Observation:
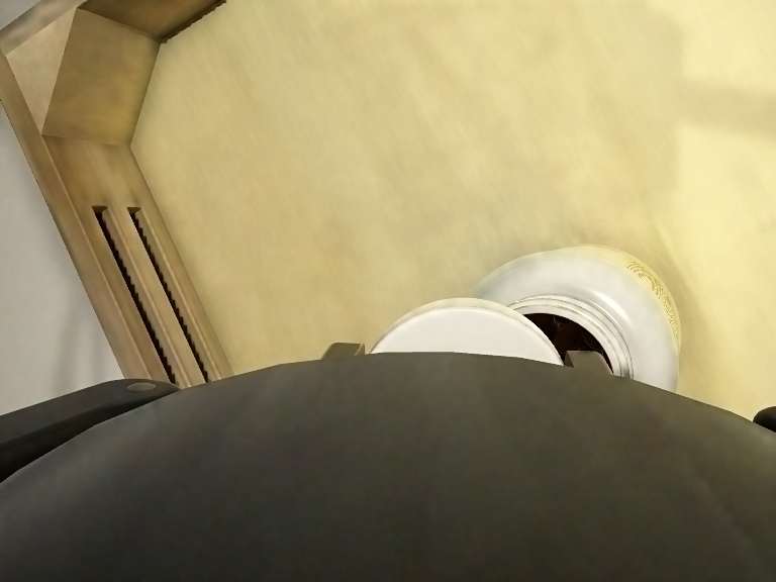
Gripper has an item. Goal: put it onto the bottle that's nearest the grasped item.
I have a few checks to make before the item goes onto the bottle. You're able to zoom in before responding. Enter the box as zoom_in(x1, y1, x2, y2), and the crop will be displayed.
zoom_in(350, 182, 750, 582)
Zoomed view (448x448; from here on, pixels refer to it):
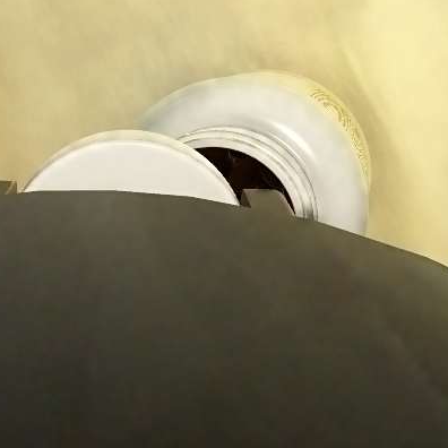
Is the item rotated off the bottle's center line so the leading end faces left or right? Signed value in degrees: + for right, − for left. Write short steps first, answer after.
Leading end at (127, 247)
10 mm back along its center line: (126, 262)
If it were straight, that would be at (113, 258)
The difference has a component of 13.2 px right
At about 6.05 px/mm, that's 13.2 / 6.05 = 2.2 mm
Its back end leans asin(2.2 / 10) = 13° that way, so its leading end points left
So: -13
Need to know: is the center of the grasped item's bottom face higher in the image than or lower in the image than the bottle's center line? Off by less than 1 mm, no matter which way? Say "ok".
Higher
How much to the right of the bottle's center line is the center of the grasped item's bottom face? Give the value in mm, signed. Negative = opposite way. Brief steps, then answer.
Leading end at (127, 247), bottle at (214, 227)
Gap along the axis ≈ 30.1 mm
Pushed straight on, it lands at (162, 218)
Its miss has a component of 51.3 px left
Scale that way ≈ 5.05 px/mm
Offset = 51.3 / 5.05 = 10.2 mm
So: -10.2
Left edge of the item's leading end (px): (9, 245)
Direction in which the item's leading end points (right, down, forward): [0.10, -0.12, 0.99]
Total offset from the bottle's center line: 10.2 mm
